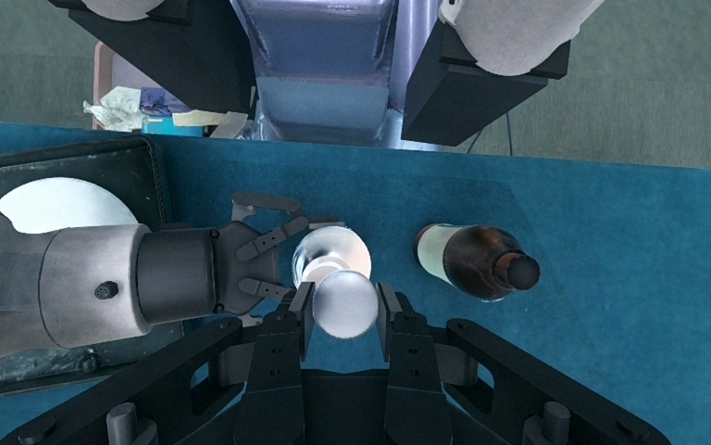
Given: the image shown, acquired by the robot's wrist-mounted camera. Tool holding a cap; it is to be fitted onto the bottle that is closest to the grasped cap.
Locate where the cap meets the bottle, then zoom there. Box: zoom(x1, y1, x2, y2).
zoom(260, 240, 400, 380)
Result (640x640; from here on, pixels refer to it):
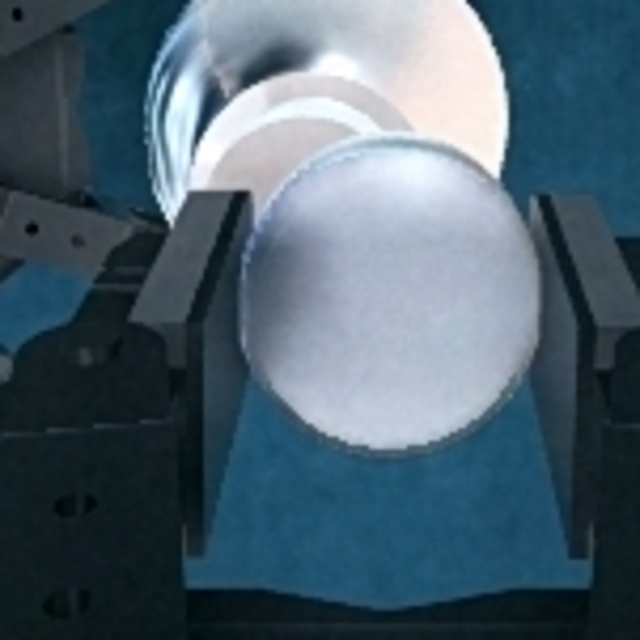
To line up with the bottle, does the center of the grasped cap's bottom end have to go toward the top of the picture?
Yes
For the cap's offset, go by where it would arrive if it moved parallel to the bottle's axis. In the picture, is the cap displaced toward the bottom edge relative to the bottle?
Yes
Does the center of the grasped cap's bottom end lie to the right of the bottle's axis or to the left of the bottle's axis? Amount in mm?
Right, 10 mm
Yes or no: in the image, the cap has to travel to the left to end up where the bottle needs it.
Yes
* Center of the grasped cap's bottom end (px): (390, 264)
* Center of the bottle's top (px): (304, 220)
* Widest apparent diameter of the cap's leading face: 274 px
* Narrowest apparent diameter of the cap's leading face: 269 px
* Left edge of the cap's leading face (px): (253, 266)
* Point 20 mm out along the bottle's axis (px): (293, 263)
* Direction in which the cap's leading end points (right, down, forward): [-0.03, -0.01, 1.00]
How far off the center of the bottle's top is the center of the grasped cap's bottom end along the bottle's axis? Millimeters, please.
Hard to tell when looking along the axis: probably 0 to 18 mm. A look from the side would help.
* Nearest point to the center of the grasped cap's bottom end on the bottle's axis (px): (302, 227)
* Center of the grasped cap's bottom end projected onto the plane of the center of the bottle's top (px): (390, 257)
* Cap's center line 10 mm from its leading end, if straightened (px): (391, 288)
